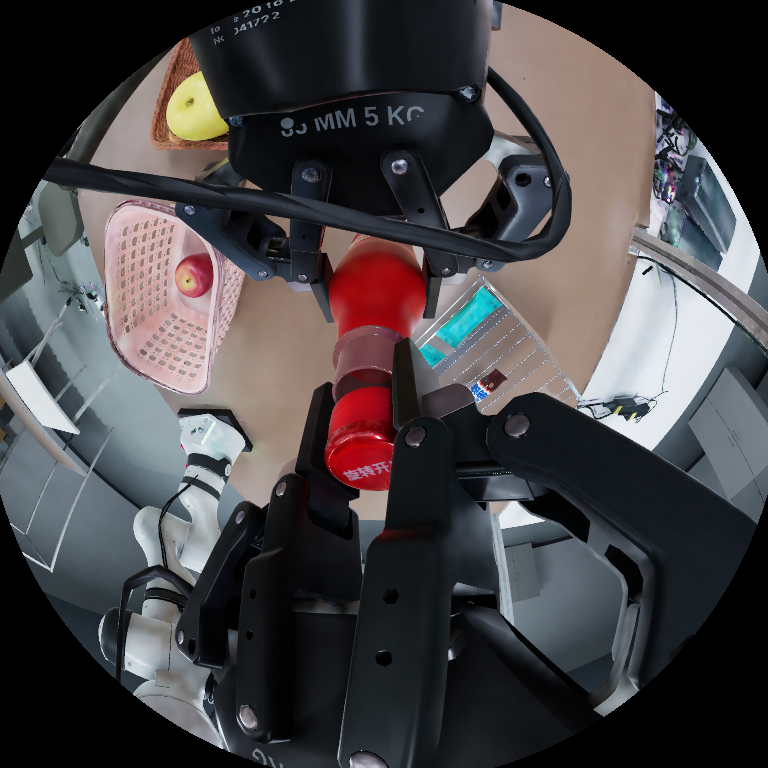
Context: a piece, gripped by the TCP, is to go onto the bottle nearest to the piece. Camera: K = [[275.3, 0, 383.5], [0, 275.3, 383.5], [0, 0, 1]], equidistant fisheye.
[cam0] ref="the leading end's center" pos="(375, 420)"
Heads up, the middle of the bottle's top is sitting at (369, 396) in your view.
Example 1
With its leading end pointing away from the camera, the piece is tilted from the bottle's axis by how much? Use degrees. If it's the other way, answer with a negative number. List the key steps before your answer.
Leading end at (375, 420)
10 mm back along its center line: (374, 444)
If it were straight, that would be at (374, 445)
The difference has a component of 1.6 px closer to the camera
At about 1.93 px/mm, that's 1.6 / 1.93 = 0.8 mm
Its rear end leans asin(0.8 / 10) = 5° that way, so its leading end points farther from the camera
=> 5
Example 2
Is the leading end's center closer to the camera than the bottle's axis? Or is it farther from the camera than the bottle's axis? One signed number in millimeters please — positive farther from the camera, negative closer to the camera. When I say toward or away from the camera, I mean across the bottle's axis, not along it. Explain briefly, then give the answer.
Leading end at (375, 420), bottle at (369, 396)
Gap along the axis ≈ 2.9 mm
Pushed straight on, it lands at (376, 413)
Its miss has a component of 16.5 px farther from the camera
Scale that way ≈ 2.16 px/mm
Offset = 16.5 / 2.16 = 7.6 mm
=> 7.6
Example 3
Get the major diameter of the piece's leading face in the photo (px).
88 px
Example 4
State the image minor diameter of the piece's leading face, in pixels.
62 px
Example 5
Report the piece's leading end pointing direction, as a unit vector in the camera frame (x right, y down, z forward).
[0.01, -0.61, 0.79]
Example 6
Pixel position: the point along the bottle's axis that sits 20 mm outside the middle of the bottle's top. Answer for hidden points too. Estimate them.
(365, 451)
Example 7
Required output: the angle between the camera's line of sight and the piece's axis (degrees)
45°
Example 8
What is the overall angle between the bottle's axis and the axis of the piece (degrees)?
5°
